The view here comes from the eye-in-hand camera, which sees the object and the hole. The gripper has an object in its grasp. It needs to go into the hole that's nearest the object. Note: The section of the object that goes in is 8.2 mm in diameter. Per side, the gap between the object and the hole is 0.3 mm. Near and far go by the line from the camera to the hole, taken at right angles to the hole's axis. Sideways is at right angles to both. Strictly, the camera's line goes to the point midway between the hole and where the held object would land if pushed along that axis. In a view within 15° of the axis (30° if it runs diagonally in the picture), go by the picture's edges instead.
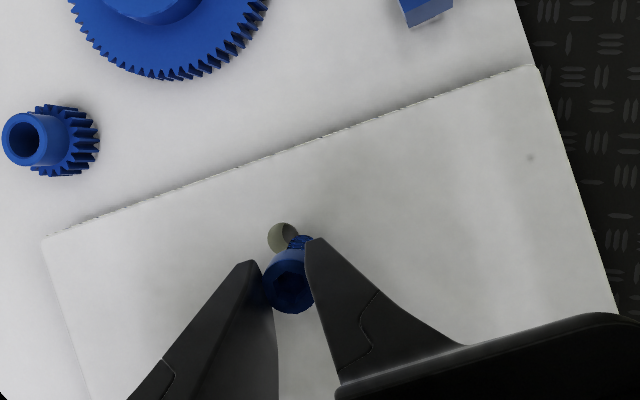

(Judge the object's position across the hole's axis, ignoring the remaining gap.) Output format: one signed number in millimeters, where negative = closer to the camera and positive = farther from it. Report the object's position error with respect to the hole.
-4.2
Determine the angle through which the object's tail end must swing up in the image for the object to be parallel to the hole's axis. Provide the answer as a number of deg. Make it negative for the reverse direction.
+11
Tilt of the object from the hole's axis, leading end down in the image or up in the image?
Up
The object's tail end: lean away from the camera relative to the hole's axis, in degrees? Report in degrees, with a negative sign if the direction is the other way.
-3
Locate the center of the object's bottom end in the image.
(303, 249)
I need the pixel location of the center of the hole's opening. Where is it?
(283, 239)
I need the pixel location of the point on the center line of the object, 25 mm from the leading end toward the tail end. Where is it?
(291, 282)
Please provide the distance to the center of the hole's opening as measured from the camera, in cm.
15.1 cm
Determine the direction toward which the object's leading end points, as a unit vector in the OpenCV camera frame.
[0.07, -0.21, 0.97]
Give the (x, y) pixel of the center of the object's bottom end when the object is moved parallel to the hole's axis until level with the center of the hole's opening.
(305, 247)
